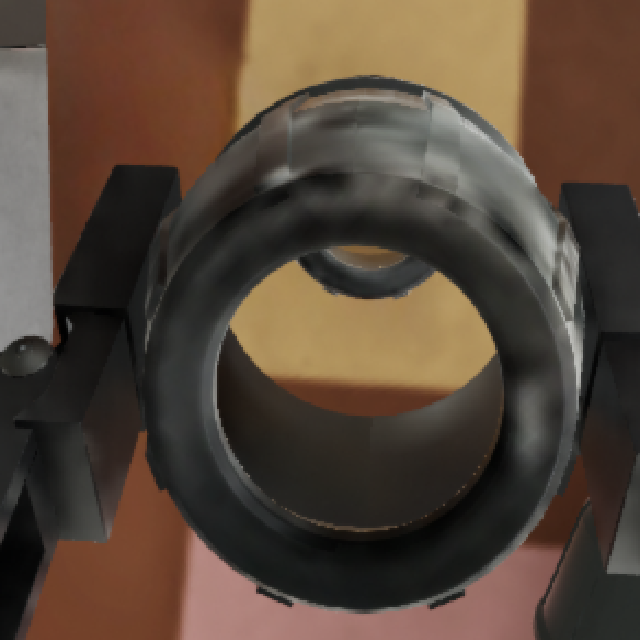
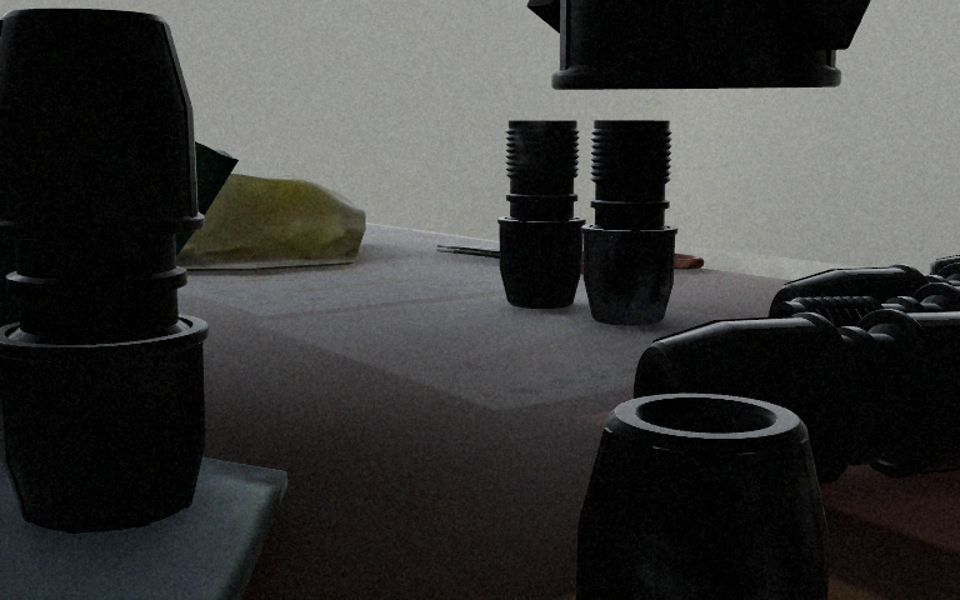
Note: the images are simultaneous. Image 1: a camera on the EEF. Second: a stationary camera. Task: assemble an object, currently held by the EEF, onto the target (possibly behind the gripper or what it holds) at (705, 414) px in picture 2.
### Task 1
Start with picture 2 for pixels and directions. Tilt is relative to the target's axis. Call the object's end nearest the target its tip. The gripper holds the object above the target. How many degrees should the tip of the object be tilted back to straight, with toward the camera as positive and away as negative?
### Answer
+2°

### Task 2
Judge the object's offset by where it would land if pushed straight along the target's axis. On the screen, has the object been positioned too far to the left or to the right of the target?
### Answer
It has been positioned too far to the left.

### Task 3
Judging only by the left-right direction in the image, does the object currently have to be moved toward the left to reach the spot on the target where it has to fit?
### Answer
No

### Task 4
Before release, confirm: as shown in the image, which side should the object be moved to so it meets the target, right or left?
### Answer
Right

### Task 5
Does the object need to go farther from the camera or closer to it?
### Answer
Farther from the camera, by 4.3 mm.
